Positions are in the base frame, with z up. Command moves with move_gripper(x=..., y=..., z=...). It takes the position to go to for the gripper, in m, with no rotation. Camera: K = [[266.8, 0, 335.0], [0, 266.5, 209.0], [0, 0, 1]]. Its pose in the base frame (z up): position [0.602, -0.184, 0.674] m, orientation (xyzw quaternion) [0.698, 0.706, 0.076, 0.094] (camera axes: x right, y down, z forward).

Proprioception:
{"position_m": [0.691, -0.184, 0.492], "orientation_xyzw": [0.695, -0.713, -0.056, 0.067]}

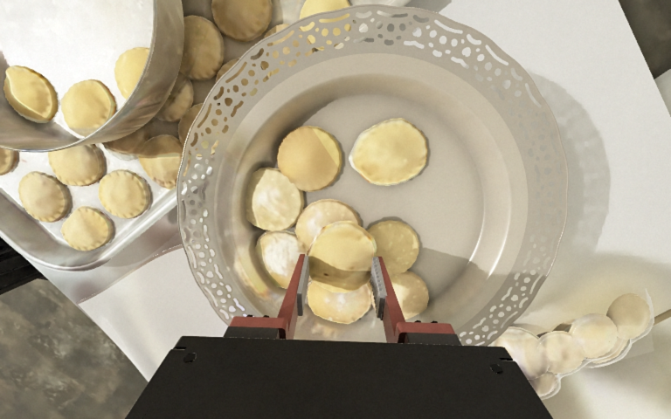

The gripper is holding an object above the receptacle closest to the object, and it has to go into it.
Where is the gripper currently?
[0.691, -0.184, 0.492]
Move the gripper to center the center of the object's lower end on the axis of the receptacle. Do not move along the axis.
move_gripper(x=0.663, y=-0.152, z=0.492)
